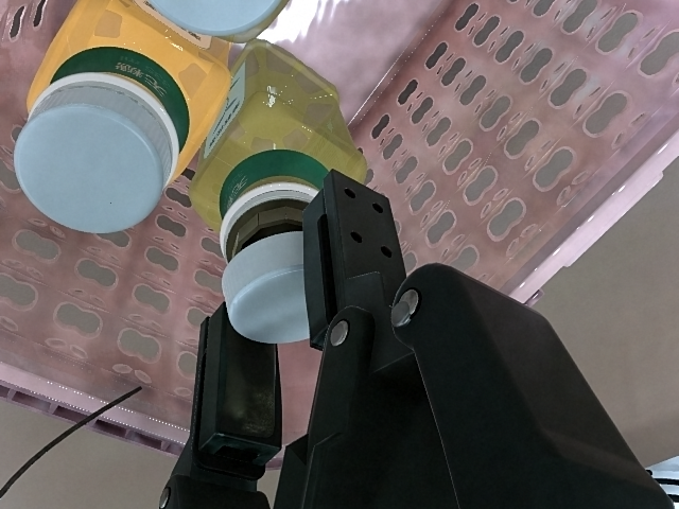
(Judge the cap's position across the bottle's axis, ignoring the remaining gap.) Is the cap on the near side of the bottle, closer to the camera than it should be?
Yes

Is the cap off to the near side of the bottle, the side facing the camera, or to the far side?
near

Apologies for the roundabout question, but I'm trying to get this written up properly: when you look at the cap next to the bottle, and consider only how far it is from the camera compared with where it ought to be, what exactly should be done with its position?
Move it farther from the camera

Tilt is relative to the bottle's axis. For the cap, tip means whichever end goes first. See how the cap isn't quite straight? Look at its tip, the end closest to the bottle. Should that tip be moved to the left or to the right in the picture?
Right

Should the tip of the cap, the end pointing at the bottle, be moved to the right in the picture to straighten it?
Yes

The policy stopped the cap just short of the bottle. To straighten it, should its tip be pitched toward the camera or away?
Its tip should be pitched away from the camera.

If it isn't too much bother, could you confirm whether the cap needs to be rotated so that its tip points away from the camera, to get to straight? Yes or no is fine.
Yes

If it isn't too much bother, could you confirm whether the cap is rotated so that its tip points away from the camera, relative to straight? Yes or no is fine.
No
